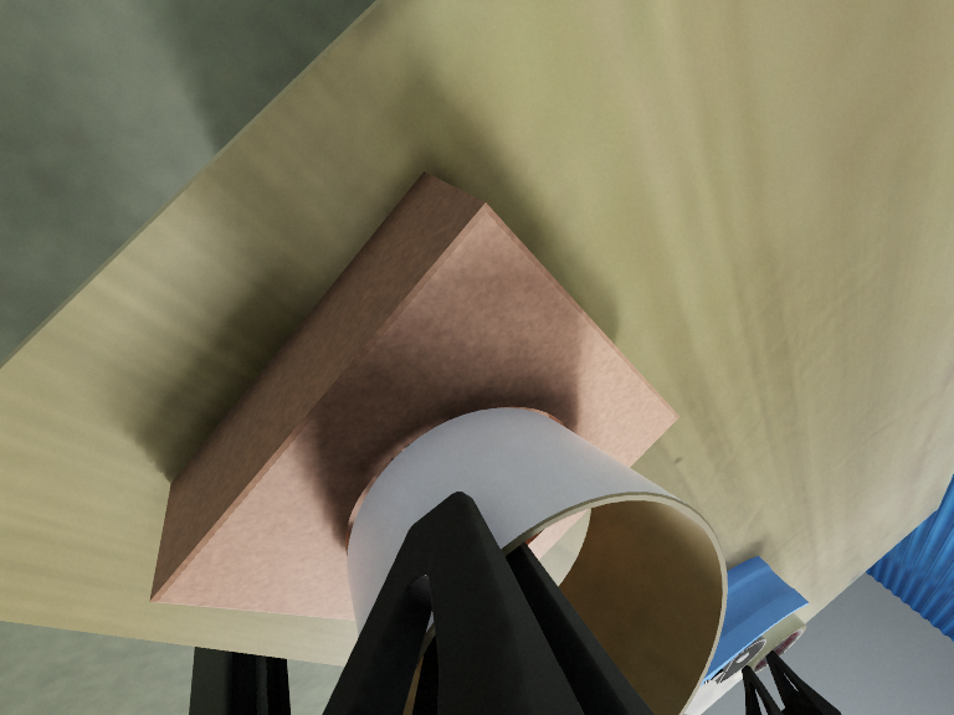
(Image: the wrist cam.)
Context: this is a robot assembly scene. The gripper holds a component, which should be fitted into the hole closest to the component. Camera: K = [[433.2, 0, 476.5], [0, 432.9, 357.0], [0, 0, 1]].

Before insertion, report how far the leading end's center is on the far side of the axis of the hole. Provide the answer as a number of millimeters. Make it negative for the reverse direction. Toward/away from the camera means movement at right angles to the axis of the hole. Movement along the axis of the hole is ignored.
-3.9
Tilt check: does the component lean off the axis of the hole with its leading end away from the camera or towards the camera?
away
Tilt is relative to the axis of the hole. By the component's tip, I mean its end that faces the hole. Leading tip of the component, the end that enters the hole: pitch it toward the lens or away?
Toward the lens
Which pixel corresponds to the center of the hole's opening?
(473, 509)
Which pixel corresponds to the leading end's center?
(485, 535)
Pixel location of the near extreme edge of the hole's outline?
(431, 430)
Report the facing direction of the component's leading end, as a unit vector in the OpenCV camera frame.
[-0.39, -0.22, 0.89]
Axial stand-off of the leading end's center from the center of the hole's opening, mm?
12.7 mm
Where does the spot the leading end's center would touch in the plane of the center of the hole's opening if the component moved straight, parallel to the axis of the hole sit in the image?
(468, 503)
